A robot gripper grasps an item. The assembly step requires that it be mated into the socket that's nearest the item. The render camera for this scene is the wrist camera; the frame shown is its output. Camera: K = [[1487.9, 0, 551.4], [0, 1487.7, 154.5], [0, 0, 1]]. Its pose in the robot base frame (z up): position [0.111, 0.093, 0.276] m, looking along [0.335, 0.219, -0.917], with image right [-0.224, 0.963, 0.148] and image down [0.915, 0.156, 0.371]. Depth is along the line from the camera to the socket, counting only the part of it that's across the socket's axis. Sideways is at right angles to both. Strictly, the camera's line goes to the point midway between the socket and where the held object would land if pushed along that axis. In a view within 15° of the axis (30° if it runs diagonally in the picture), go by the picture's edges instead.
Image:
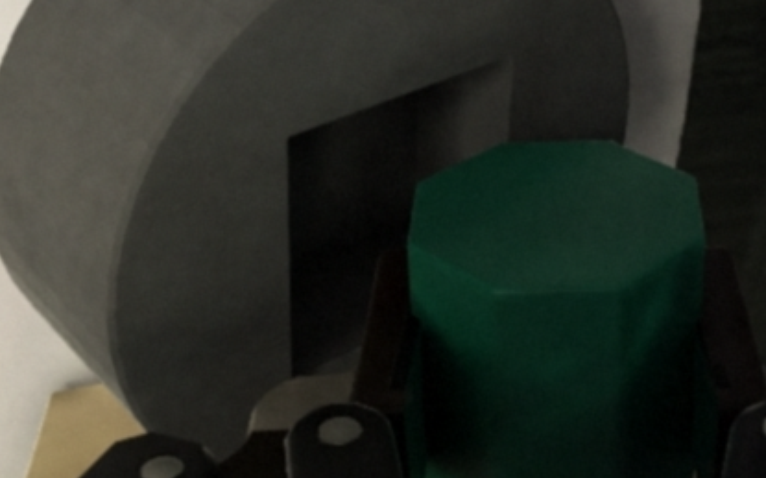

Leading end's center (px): [463, 283]
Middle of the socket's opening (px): [402, 216]
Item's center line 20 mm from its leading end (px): [564, 340]
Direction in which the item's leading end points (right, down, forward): [-0.71, -0.32, 0.62]
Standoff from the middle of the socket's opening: 13.3 mm
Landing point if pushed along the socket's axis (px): [406, 239]
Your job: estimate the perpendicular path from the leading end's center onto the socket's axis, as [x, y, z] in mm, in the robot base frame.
[-4.1, -1.5, 1.3]
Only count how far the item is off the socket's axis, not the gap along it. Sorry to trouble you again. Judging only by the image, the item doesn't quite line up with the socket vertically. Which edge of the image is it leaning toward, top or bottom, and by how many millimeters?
Bottom, 2.3 mm
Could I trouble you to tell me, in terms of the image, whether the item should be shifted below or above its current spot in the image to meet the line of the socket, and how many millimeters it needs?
Above, 2.3 mm
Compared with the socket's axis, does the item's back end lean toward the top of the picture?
Yes
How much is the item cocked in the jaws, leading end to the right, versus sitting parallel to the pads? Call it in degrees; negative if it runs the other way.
-45
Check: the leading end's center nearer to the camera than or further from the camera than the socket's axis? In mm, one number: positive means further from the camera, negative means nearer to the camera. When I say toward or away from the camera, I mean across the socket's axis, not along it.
3.9
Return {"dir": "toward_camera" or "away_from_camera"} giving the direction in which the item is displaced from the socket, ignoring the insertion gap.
{"dir": "away_from_camera"}
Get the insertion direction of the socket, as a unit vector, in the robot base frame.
[-0.05, -0.57, -0.82]
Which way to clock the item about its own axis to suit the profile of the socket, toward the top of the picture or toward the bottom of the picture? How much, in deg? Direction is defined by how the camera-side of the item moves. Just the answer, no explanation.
1° up
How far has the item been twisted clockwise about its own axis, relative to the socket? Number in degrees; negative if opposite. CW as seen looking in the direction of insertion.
-1
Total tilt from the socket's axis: 7°
